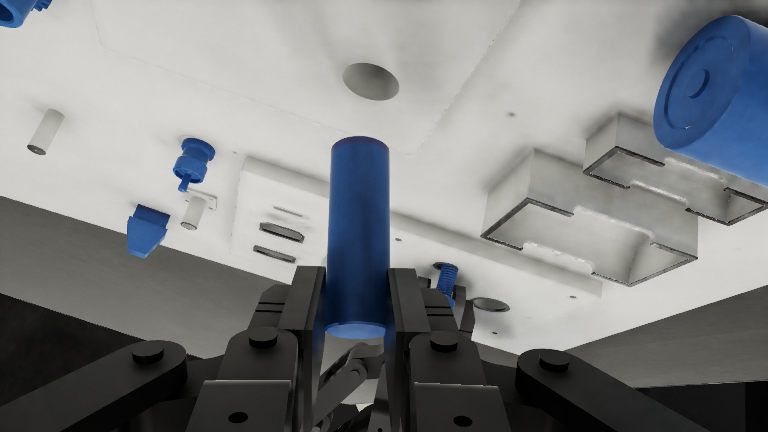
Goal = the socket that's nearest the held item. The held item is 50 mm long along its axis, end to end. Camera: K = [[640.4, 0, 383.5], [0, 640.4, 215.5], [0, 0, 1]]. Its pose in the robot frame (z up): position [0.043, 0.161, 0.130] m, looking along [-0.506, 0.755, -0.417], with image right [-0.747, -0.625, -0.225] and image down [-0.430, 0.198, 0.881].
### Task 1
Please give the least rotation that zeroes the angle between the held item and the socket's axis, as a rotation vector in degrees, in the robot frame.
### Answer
[-7, 11, 0]
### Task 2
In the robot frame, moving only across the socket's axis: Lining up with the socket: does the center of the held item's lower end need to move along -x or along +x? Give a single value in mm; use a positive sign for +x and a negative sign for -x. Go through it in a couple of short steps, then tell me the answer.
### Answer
Move right ≈ -2.5 mm, along [-0.87, -0.49, 0.00]
Move to the far side ≈ 0.6 mm, along [-0.49, 0.87, 0.00]
x: -2.5 × -0.87 + 0.6 × -0.49 = 1.9 mm
=> 1.9
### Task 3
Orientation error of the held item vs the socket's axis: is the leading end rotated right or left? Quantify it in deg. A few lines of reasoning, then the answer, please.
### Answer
Leading end at (360, 149)
50 mm back along its center line: (356, 330)
If it were straight, that would be at (310, 323)
The difference has a component of 45.9 px right
At about 4.14 px/mm, that's 45.9 / 4.14 = 11.1 mm
Its tail end leans asin(11.1 / 50) = 13° that way, so its leading end points left
=> 13° left
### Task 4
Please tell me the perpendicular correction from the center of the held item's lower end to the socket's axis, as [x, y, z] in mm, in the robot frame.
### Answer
[1.9, 1.7, 0.0]
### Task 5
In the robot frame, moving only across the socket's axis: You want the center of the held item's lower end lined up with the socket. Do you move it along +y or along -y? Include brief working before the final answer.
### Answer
Move right ≈ -2.5 mm, along [-0.87, -0.49, 0.00]
Move to the far side ≈ 0.6 mm, along [-0.49, 0.87, 0.00]
y: -2.5 × -0.49 + 0.6 × 0.87 = 1.7 mm
=> +y
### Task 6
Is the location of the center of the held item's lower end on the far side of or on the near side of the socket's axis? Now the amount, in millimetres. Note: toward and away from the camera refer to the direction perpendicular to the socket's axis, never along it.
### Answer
0.6 mm to the near side
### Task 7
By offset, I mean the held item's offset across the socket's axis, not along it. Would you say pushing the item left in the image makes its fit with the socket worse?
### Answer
No
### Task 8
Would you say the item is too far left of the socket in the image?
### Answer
No
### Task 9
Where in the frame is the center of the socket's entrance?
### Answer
(370, 82)
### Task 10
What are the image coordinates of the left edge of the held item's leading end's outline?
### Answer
(331, 147)
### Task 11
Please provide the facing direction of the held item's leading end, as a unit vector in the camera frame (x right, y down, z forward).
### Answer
[0.00, -0.92, 0.40]
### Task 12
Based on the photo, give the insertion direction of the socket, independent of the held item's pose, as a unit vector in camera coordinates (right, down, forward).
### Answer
[0.22, -0.88, 0.42]
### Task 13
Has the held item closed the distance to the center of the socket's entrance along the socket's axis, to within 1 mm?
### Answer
no
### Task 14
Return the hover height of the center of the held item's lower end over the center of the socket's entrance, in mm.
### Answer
22.6
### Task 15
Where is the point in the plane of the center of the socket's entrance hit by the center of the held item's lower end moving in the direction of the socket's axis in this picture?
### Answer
(379, 84)
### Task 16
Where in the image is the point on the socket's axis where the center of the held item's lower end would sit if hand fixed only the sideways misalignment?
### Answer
(351, 148)
